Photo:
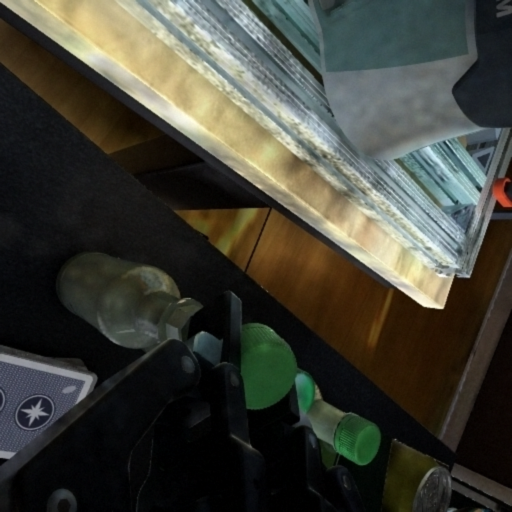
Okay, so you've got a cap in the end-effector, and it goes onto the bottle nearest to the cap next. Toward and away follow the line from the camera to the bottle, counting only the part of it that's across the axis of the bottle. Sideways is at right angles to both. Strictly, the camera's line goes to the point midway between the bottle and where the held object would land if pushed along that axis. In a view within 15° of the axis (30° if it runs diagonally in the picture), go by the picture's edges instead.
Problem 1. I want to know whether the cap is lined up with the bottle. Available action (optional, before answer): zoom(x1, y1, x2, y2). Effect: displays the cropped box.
zoom(120, 250, 300, 430)
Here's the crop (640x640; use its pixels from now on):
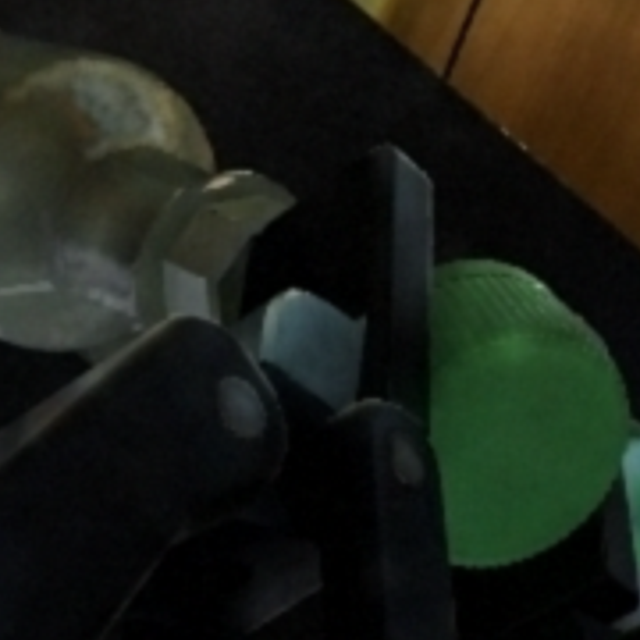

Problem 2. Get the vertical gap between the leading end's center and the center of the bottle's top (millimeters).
37

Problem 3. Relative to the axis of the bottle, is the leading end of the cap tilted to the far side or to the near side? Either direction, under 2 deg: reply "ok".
far side

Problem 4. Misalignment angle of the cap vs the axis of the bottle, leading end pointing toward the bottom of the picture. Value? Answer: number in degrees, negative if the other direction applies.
-16

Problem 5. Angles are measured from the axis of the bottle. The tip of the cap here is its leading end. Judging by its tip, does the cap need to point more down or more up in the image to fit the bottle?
down

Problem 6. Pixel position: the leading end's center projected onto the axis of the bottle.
(455, 375)

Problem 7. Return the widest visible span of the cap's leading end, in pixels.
253

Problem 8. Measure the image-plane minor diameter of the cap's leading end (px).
205

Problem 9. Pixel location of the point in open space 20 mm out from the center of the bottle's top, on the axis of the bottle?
(368, 335)

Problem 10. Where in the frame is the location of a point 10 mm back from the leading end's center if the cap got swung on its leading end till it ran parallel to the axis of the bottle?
(514, 402)

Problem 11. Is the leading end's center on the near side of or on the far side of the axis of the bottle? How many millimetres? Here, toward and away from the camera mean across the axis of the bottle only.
0 mm

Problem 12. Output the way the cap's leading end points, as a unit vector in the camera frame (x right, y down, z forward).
[-0.37, -0.28, 0.89]

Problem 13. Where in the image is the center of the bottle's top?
(280, 295)

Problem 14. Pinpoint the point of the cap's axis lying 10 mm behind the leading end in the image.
(491, 423)

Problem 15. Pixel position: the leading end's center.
(455, 375)
